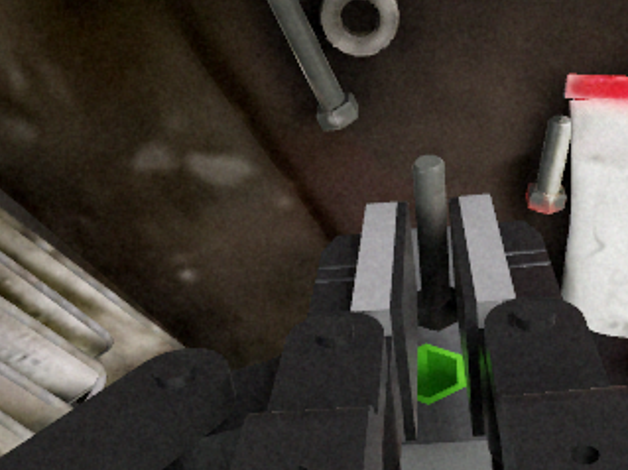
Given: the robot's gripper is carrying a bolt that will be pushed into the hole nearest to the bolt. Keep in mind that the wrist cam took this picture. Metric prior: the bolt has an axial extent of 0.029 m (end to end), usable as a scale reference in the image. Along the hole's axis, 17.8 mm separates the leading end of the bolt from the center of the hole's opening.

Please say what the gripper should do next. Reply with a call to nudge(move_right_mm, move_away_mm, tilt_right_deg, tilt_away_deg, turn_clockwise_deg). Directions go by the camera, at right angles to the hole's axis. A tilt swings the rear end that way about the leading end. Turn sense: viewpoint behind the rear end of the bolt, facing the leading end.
nudge(-2.4, 3.9, 1, -6, 0)
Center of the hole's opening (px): [427, 372]
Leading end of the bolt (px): [437, 317]
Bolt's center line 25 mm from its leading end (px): [427, 190]
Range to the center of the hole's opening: 16.4 cm
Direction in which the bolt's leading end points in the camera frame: [0.07, 0.79, 0.61]
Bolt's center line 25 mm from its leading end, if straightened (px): [431, 198]
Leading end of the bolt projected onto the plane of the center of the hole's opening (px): [441, 386]
